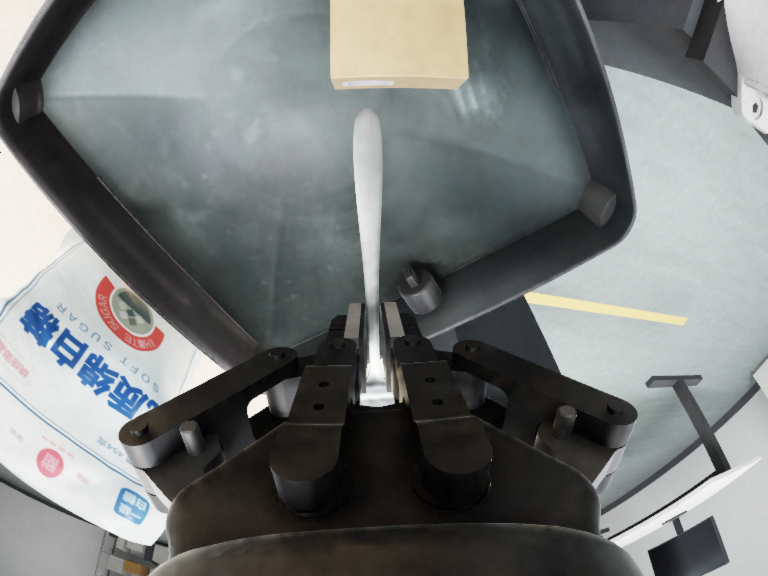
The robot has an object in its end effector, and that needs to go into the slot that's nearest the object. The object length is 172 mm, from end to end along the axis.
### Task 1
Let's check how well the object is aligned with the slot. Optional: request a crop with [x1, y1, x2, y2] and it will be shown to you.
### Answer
[290, 60, 440, 210]
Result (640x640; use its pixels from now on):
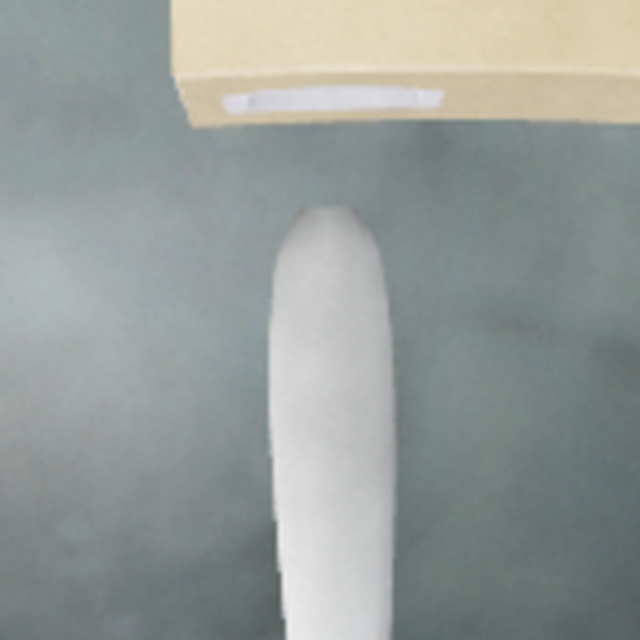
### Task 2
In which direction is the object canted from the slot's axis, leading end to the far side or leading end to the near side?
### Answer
near side
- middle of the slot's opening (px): (333, 98)
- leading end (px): (327, 207)
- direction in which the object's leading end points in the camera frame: [-0.02, -0.93, -0.37]
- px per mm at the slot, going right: 11.8
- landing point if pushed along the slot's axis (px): (325, 110)
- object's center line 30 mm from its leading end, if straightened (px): (336, 542)
